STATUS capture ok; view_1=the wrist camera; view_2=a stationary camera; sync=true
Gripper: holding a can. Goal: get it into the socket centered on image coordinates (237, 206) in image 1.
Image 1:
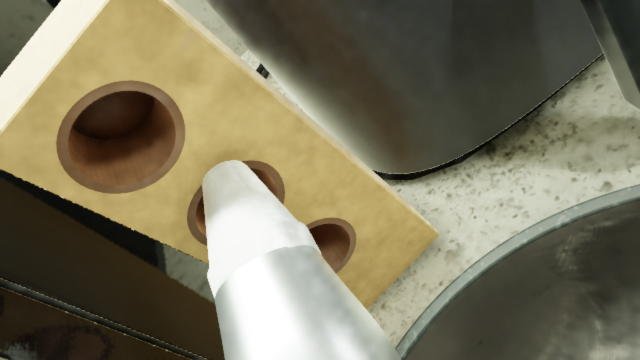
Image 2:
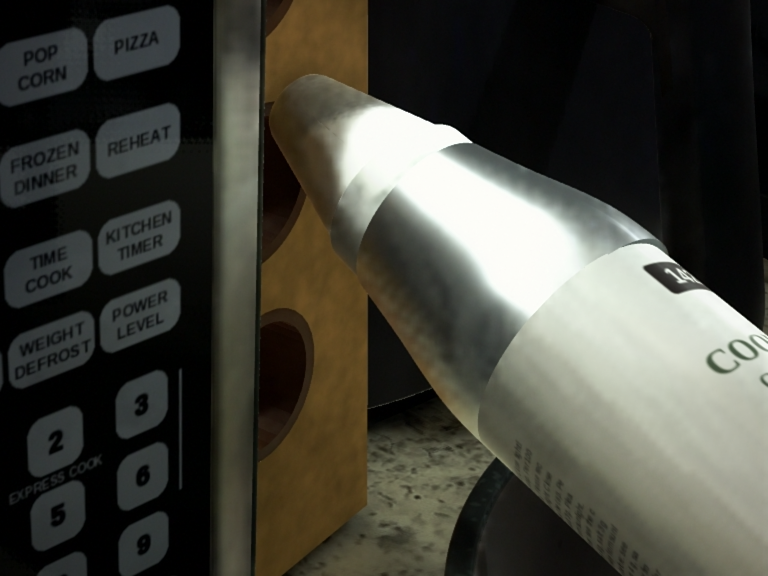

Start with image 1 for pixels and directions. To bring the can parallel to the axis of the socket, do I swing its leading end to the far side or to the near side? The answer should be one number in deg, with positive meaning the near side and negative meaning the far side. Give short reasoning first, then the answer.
Leading end at [223, 172]
50 mm back along its center line: [274, 286]
If it were straight, that would be at [273, 254]
The difference has a component of 34.4 px to the far side
At about 2.09 px/mm, that's 34.4 / 2.09 = 16.5 mm
Its back end leans asin(16.5 / 50) = 19° that way, so its leading end points to the near side
=> -19

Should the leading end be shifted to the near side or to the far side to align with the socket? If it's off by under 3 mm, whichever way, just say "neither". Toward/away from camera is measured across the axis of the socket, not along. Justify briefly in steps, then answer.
Image 1: leading end at [223, 172], socket at [237, 206]
Image 2: leading end at [295, 101], socket at [256, 187]
Let g be the gap along the axis, d the offset away from image 1's camera, and s the offset to the right in image 1
s ≈ 2.0 mm
In image 1 it looks -13.7 mm out along the axis: 0.64 g + 0.76 d - 0.01 s = -13.7
In image 2 it looks -21.3 mm across the axis (down is positive): 0.98 d - 0.17 s = -21.3
Solving: g = 4.0 mm, d = -21.4 mm
=> far side
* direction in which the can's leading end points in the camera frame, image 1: [-0.43, -0.76, 0.48]
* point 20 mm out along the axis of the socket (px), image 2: [325, 210]
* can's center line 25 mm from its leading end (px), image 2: [364, 162]
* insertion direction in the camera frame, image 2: [-0.81, -0.29, 0.50]
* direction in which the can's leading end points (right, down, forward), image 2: [-0.64, -0.59, 0.49]
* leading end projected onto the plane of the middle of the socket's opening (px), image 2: [281, 97]
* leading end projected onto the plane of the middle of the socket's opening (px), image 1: [220, 167]
